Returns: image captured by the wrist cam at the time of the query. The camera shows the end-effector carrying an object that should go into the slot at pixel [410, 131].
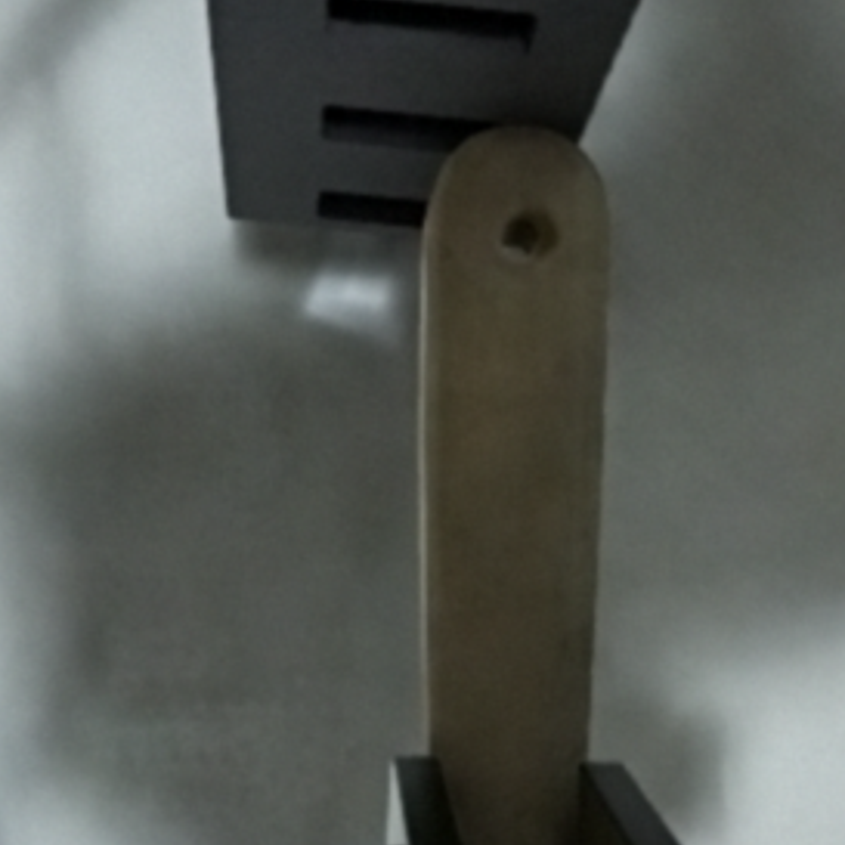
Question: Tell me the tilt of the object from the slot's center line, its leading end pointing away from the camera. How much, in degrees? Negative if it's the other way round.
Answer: -4
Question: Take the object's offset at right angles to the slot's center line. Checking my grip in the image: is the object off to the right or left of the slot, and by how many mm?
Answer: Right, 17.1 mm
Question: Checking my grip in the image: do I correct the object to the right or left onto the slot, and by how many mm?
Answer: Left, 17.1 mm
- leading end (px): [517, 137]
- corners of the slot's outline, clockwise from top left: [320, 104], [506, 123], [495, 158], [319, 140]
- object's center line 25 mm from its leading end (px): [514, 290]
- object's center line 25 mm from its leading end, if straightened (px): [505, 284]
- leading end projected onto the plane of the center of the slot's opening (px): [517, 130]
